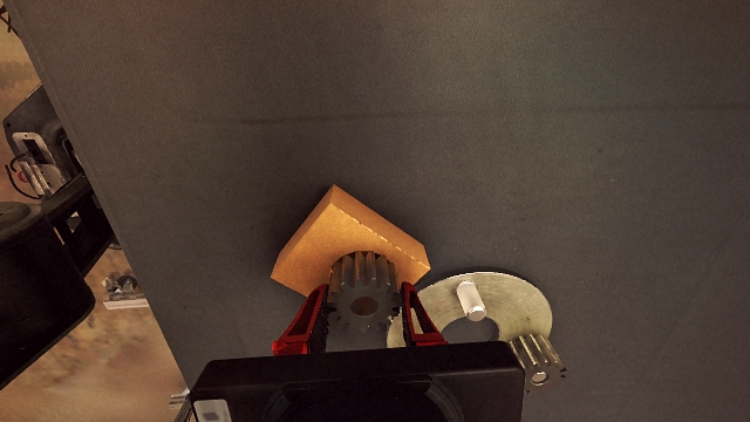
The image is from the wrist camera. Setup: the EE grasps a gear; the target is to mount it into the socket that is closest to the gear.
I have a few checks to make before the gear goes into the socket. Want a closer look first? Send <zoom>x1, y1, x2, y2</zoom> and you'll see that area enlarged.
<zoom>300, 230, 420, 350</zoom>
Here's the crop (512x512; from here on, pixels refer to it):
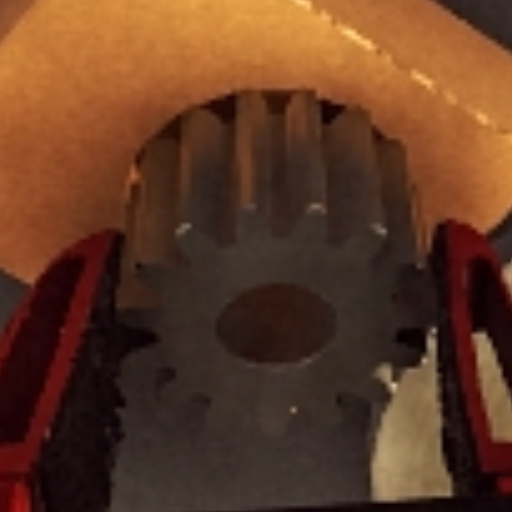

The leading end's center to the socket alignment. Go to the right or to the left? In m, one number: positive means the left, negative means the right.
0.0008

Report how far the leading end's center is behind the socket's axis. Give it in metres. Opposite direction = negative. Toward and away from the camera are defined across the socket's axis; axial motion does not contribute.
-0.0031

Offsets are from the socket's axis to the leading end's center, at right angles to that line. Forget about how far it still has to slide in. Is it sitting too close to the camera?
Yes
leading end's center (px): (273, 199)
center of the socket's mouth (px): (268, 206)
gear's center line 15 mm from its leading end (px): (275, 271)
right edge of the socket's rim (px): (411, 203)
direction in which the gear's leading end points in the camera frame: [-0.05, -0.49, 0.87]
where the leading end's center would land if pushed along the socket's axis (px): (273, 189)
